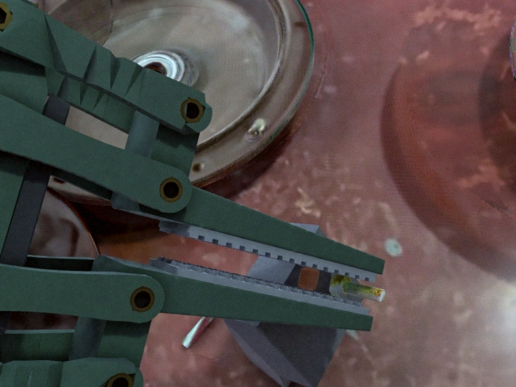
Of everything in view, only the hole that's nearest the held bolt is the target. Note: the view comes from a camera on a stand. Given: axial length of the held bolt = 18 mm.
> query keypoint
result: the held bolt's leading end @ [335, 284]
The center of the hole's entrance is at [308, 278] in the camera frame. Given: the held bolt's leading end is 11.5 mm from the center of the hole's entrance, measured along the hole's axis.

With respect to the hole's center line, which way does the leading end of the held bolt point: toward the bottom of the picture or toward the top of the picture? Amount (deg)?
0.1° up

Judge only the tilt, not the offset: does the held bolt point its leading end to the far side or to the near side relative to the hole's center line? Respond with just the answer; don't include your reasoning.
Near side

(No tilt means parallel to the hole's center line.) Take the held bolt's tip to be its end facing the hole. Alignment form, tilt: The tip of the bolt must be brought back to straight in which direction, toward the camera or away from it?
The tip must be brought back 6.9° away from the camera.
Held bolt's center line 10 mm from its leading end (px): [361, 289]
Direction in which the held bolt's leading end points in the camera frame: [-0.76, -0.06, 0.65]
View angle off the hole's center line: 49.0°
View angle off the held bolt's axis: 58.8°
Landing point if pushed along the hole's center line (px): [309, 279]
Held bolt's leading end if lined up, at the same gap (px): [334, 283]
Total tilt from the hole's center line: 6.9°
